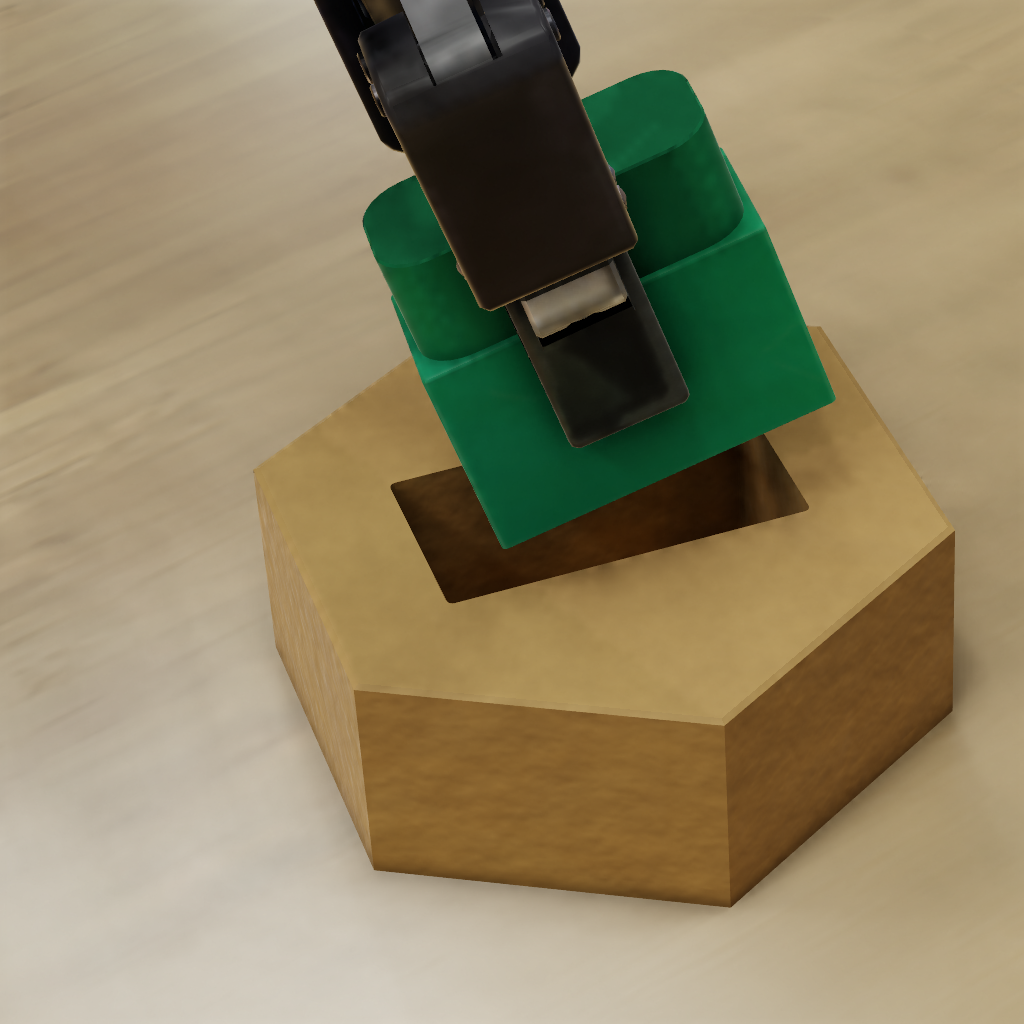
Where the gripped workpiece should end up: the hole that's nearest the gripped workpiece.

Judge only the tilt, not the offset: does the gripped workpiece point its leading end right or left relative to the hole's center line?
Right

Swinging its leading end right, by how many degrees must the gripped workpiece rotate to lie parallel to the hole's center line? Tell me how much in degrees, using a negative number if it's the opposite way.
-18

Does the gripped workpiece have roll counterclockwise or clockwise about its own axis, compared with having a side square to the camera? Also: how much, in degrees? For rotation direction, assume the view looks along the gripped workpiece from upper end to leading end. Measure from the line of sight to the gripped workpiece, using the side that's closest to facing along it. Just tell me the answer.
0°

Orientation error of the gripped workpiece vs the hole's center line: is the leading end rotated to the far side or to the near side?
Near side

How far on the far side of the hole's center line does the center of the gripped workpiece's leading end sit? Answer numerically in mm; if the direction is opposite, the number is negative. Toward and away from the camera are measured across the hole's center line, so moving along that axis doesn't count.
0.9

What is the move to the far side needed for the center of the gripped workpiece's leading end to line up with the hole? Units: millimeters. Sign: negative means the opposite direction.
-0.9

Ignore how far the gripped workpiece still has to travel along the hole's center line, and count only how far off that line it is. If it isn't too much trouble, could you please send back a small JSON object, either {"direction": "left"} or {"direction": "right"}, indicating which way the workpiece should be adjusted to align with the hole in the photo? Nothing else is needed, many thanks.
{"direction": "left"}

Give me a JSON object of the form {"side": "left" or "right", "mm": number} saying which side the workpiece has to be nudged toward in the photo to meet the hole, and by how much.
{"side": "left", "mm": 9.6}

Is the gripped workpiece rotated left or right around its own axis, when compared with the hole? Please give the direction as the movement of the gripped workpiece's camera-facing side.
Left
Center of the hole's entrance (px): (598, 496)
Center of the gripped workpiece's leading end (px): (649, 430)
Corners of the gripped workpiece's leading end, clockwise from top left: (468, 459), (790, 314), (837, 401), (503, 551)
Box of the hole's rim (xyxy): [388, 394, 811, 604]
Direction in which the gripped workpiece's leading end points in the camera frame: [0.36, 0.75, 0.56]
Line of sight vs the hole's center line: 50°
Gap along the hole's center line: 13.5 mm
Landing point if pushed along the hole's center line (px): (652, 490)
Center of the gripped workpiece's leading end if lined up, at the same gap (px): (594, 437)
